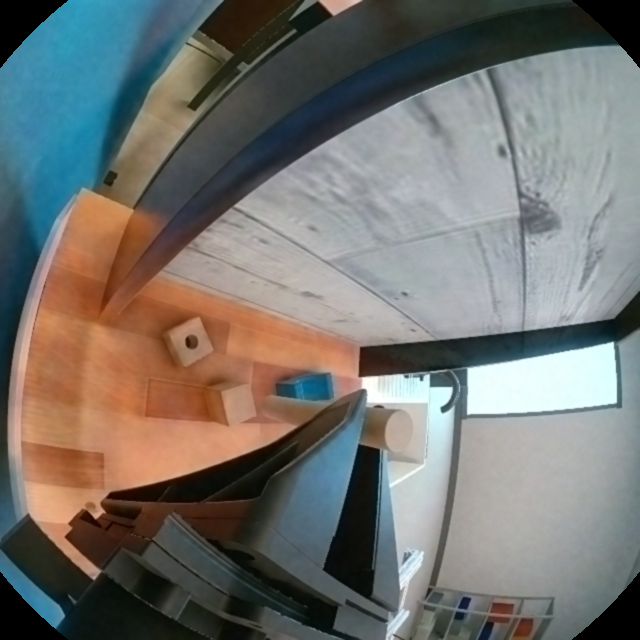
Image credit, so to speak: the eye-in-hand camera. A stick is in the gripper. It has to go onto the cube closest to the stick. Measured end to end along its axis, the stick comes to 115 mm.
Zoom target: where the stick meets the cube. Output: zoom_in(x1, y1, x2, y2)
zoom_in(180, 320, 370, 510)
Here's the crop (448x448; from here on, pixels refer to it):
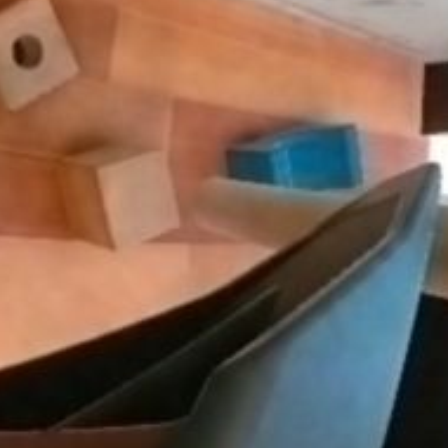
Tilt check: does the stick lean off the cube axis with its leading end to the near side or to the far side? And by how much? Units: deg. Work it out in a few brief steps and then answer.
Leading end at (214, 203)
50 mm back along its center line: (301, 219)
If it were straight, that would be at (351, 222)
The difference has a component of 42.0 px to the near side
At about 2.7 px/mm, that's 42.0 / 2.7 = 15.6 mm
Its rear end leans asin(15.6 / 50) = 18° that way, so its leading end points to the far side
Answer: 18 degrees to the far side
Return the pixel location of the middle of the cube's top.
(140, 198)
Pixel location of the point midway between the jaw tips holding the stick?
(432, 213)
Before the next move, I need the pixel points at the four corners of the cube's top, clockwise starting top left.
(96, 167), (165, 146), (181, 226), (115, 253)
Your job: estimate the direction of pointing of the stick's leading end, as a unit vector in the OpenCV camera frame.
[-0.54, 0.20, 0.82]
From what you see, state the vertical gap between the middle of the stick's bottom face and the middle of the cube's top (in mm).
37.5
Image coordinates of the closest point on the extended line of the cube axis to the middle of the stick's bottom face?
(213, 212)
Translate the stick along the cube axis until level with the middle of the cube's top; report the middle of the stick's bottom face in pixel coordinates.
(141, 191)
